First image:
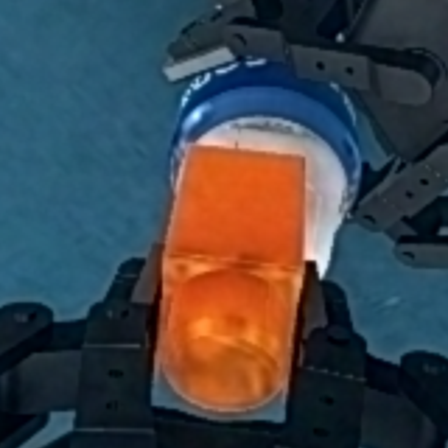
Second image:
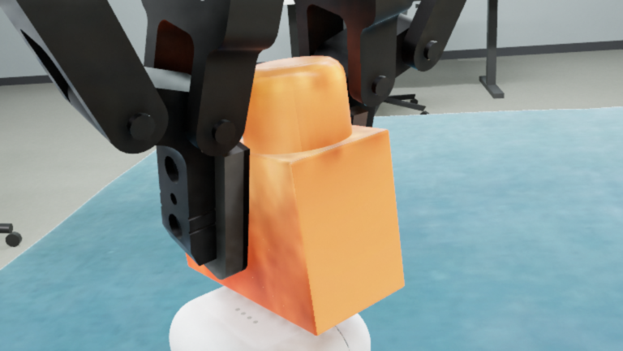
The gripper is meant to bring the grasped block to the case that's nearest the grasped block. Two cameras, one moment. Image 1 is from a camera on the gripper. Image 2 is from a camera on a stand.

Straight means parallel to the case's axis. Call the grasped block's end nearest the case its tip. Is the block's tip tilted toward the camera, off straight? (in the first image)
Yes.

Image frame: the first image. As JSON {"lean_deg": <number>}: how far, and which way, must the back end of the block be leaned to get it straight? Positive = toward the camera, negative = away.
{"lean_deg": 4}

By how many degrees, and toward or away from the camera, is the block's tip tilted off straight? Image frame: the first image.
4 degrees, toward the camera.

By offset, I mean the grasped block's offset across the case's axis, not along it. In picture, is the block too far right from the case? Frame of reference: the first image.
No

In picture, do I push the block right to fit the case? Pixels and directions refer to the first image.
Yes

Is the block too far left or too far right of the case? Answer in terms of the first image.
left

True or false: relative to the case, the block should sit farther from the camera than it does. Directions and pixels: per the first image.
True

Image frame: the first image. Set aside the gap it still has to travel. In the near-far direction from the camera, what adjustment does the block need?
Move it farther from the camera.

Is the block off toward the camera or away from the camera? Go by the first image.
toward the camera
